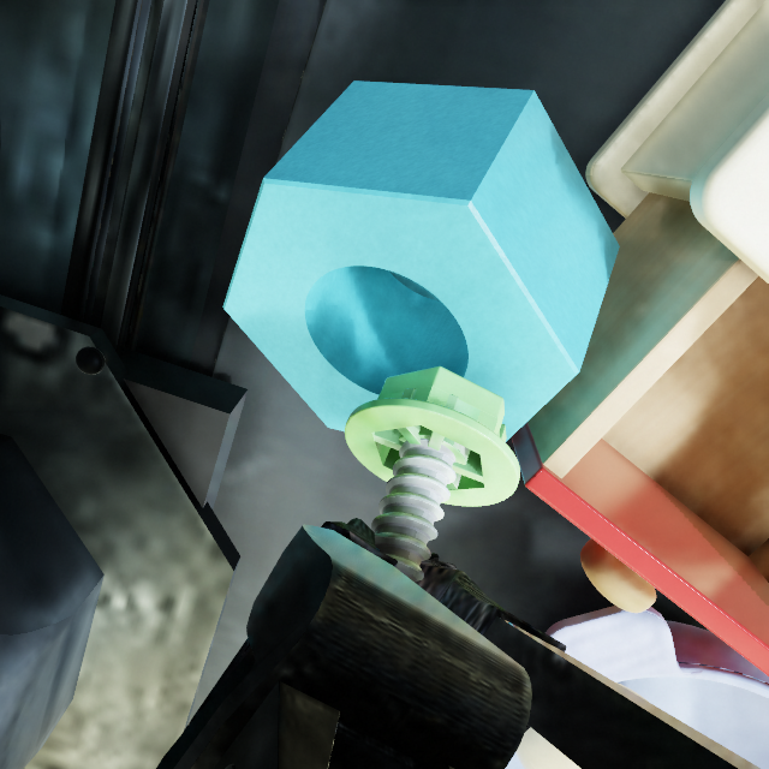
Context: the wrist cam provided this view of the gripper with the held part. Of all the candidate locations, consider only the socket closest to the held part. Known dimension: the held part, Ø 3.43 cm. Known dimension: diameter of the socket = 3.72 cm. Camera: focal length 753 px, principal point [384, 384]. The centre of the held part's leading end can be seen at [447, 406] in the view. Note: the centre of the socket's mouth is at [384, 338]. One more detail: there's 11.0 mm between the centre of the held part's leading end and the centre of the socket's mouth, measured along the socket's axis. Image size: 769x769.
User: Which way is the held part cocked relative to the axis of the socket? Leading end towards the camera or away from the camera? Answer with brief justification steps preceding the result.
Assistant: If it were straight, the held part would be seen about 51° from end-on
It's seen about 58° from end-on
Its tail end leans 58 - 51 = 7° away from the camera, so its leading end points towards the camera
Answer: towards

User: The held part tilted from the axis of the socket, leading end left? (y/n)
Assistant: yes

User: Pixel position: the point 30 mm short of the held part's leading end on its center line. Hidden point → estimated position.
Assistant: [400, 541]

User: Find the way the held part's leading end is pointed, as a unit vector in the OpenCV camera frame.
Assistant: [0.33, -0.79, 0.53]

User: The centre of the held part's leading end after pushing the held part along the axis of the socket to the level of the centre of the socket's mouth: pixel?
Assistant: [464, 369]

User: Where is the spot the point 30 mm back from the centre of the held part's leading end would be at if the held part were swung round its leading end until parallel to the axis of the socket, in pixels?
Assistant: [391, 527]
